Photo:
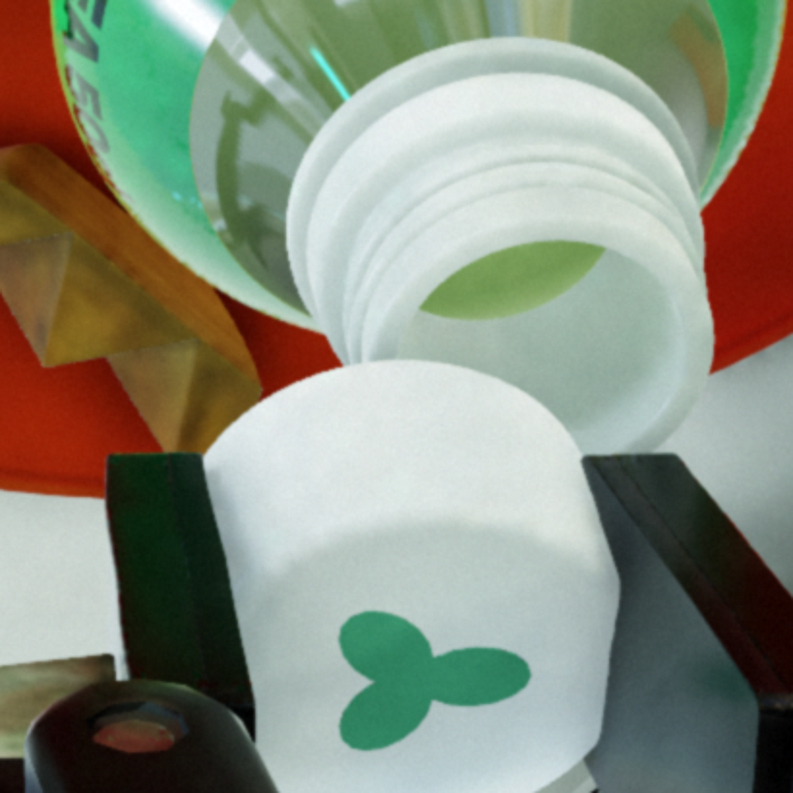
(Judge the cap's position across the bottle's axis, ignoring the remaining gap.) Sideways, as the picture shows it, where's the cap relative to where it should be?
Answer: Too far left
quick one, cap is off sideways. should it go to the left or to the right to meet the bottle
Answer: to the right
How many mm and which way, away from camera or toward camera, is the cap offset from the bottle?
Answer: 7.3 mm away from the camera.
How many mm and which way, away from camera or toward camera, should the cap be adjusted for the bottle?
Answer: 7.3 mm toward the camera.
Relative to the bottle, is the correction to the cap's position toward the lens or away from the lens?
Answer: Toward the lens
